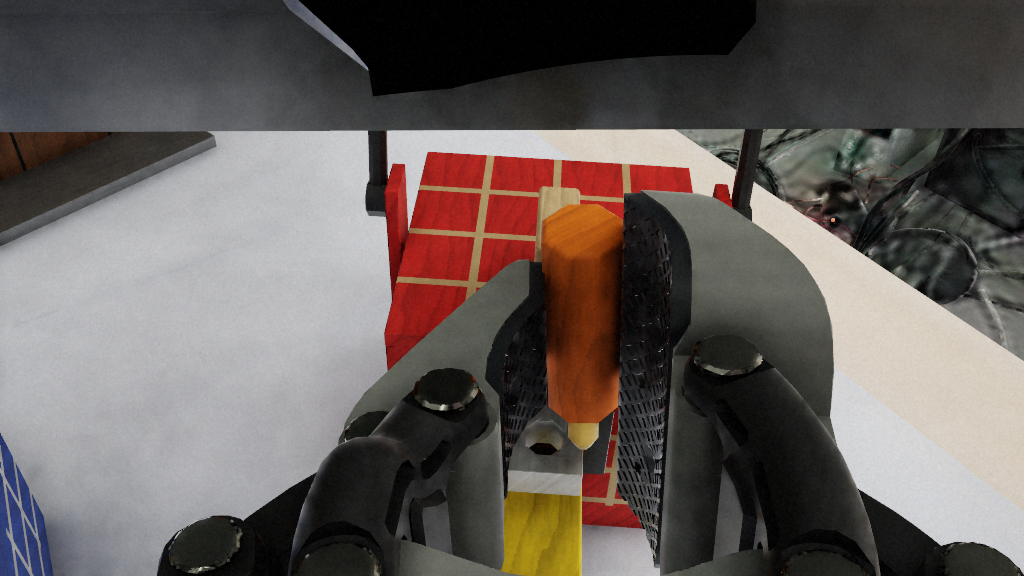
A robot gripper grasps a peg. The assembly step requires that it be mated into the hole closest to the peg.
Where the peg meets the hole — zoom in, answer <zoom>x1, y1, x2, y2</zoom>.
<zoom>460, 280, 690, 510</zoom>
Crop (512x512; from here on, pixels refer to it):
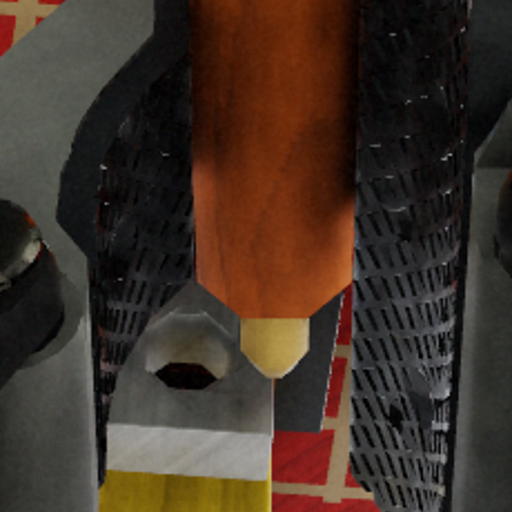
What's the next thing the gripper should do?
Tilt the peg's tail end 4.5° right and 5.1° away from the camera, pivoting on its lower end. Move the peg 8.0 mm left and 2.5 mm away from the camera. Then guide it straight in.
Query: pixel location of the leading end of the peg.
(274, 364)
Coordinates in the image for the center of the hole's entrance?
(187, 351)
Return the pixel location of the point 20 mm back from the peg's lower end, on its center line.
(273, 227)
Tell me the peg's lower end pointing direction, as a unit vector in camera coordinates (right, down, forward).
[0.06, 0.70, 0.71]
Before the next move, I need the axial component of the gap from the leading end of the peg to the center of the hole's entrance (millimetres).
2.7
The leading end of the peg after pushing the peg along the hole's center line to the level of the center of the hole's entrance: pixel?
(271, 383)
